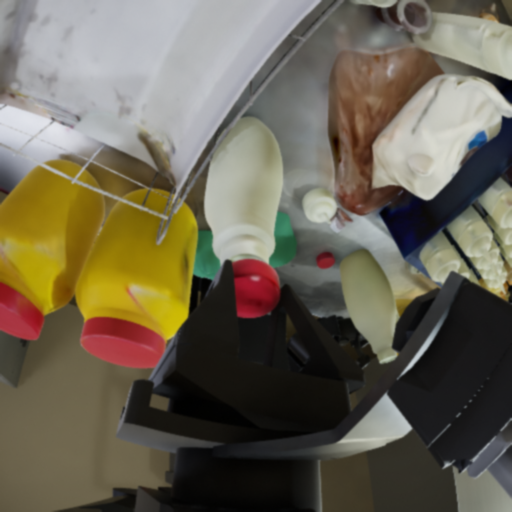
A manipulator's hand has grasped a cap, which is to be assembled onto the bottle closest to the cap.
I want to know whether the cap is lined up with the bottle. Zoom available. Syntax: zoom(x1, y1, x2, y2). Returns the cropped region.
zoom(200, 220, 300, 320)
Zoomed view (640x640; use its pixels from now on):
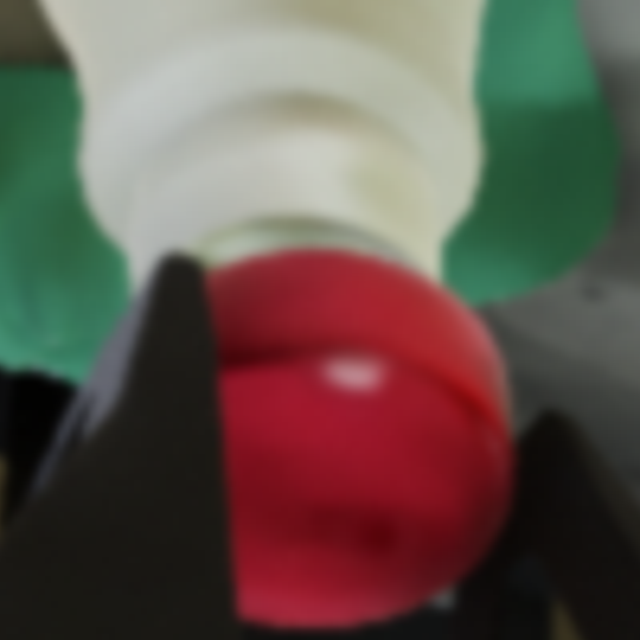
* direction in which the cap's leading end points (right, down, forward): [-0.03, -0.58, 0.81]
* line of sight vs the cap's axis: 41°
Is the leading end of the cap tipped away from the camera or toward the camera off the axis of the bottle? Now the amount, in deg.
away, 12°
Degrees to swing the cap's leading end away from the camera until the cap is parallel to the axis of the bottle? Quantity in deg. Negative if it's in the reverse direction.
-12
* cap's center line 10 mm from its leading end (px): [313, 473]
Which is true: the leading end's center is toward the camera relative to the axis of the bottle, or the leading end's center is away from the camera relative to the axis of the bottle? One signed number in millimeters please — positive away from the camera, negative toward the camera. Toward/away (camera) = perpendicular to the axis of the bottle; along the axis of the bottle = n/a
-4.2
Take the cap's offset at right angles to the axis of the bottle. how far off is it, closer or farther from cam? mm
closer, 4.2 mm
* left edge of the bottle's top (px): [132, 331]
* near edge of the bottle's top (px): [281, 218]
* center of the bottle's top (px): [287, 323]
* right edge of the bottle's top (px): [443, 316]
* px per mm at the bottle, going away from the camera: 5.9
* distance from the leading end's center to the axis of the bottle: 4.7 mm
